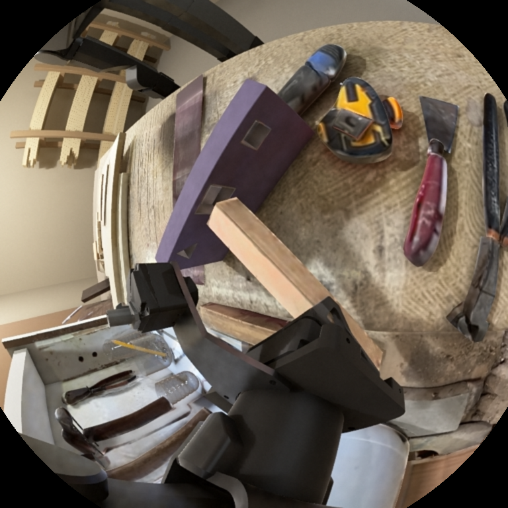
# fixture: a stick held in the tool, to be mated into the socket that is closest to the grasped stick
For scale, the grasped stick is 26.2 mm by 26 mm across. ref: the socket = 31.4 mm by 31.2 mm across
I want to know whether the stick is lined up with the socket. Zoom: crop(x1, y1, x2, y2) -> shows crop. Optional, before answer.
crop(150, 180, 310, 340)
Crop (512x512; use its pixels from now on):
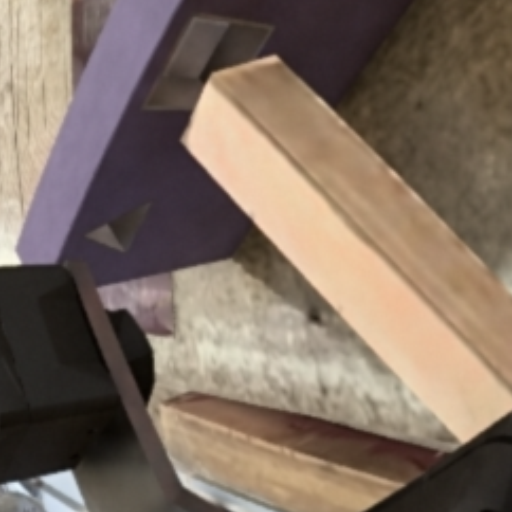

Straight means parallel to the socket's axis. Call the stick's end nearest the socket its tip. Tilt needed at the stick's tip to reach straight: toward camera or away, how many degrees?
Away, 10.2°

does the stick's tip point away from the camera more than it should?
no

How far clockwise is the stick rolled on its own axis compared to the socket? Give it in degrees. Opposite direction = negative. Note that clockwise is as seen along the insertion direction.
-11.2

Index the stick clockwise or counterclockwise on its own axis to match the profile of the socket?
clockwise

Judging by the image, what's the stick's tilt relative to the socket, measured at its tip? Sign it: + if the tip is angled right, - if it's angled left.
-3.4°

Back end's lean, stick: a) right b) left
a

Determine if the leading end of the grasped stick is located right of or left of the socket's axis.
left

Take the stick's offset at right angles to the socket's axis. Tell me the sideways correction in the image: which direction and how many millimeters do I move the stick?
Right, 1.8 mm

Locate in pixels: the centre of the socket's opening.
(209,66)

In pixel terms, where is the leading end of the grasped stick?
(228,97)

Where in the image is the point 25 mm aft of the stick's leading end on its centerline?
(285,156)

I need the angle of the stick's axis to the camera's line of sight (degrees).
65.7

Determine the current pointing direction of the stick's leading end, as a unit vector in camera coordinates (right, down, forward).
[-0.68, -0.72, 0.16]

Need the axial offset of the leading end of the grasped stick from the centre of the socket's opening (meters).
0.0132

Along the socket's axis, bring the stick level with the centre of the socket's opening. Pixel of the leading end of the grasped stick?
(204,69)

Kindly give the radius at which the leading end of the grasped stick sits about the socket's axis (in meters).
0.0018
